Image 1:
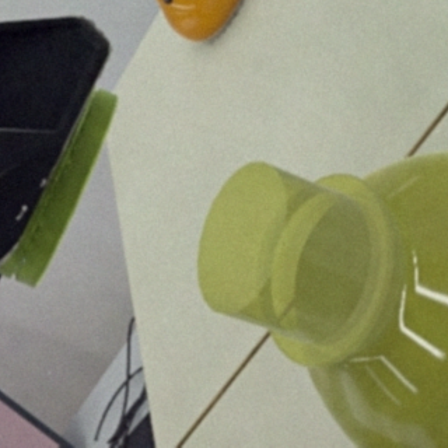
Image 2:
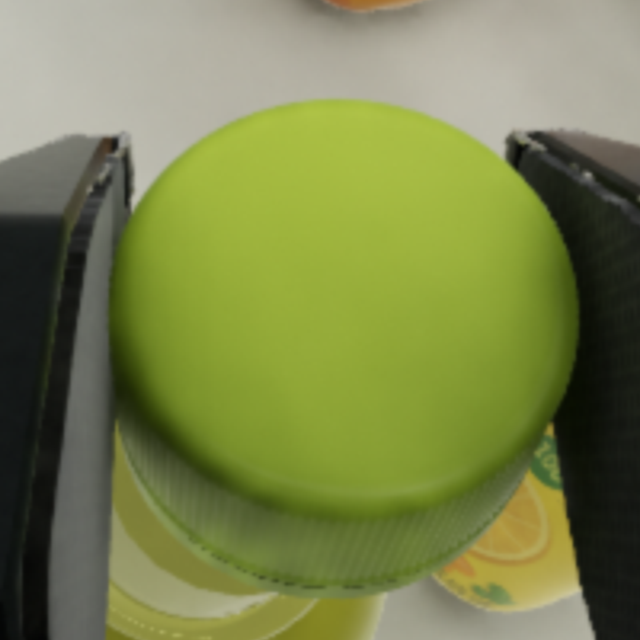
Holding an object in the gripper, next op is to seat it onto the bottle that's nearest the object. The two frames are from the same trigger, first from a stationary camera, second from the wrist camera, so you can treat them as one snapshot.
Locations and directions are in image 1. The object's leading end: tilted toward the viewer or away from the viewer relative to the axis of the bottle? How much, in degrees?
Toward, 15 degrees
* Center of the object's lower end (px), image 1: [78, 189]
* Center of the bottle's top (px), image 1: [238, 234]
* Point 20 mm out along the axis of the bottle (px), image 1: [126, 194]
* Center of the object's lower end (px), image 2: [326, 402]
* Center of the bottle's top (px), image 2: [240, 462]
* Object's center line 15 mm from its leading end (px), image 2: [343, 308]
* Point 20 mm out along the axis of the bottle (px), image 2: [305, 406]
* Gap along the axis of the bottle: 27 mm
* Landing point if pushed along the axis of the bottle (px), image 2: [234, 479]
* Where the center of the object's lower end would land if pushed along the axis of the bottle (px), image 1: [234, 245]

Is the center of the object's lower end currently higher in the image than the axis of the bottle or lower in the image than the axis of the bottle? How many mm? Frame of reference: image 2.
Lower, 2 mm
